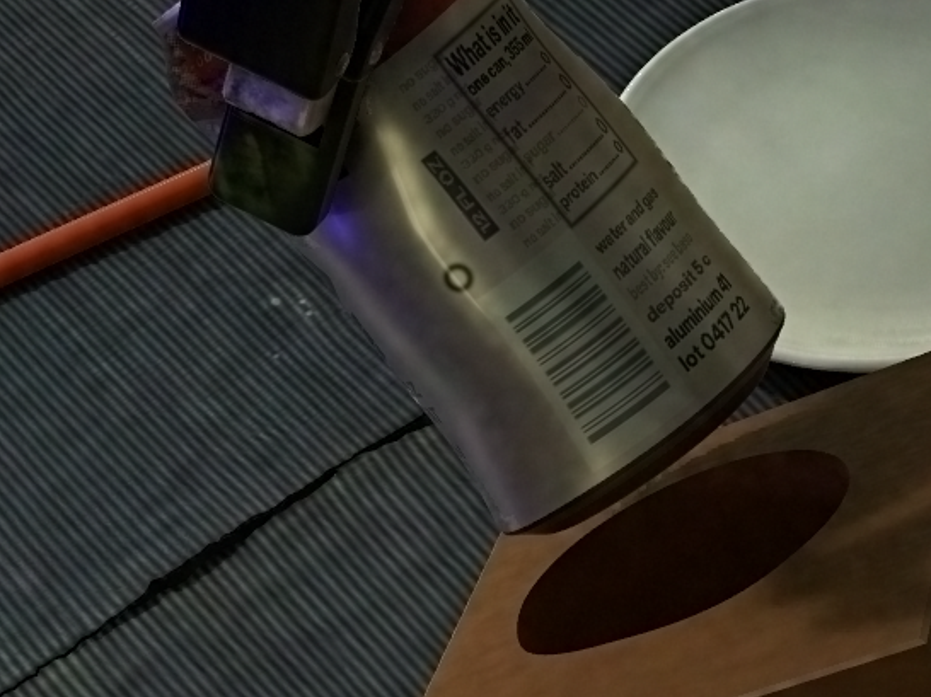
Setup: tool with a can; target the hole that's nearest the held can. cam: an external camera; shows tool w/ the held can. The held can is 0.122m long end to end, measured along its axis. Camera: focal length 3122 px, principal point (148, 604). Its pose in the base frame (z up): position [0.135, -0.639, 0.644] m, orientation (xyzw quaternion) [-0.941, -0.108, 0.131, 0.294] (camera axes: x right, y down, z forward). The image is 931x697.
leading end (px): (656, 445)
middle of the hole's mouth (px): (675, 550)
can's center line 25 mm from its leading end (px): (576, 344)
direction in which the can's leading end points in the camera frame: [0.63, 0.76, 0.15]
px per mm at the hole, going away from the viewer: 1.9
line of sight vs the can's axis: 78 degrees
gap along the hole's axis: 17 mm
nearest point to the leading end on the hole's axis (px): (637, 475)
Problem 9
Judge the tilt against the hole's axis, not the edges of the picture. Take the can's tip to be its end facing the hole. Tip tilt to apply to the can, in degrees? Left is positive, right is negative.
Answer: +11°
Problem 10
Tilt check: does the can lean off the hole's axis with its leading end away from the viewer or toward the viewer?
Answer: toward
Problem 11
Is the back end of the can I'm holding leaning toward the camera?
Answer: No.
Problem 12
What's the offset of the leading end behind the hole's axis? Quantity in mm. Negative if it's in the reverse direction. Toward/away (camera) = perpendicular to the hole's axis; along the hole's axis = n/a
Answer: 11
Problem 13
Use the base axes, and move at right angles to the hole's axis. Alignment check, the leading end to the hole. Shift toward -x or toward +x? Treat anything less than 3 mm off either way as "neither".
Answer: neither
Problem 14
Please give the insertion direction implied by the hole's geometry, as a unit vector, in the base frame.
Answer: [0.46, -0.38, -0.80]
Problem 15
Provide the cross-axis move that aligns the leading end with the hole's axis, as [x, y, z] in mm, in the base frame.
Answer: [-1.1, -11.1, 4.7]
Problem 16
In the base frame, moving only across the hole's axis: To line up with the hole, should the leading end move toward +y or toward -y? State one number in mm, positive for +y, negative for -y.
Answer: -11
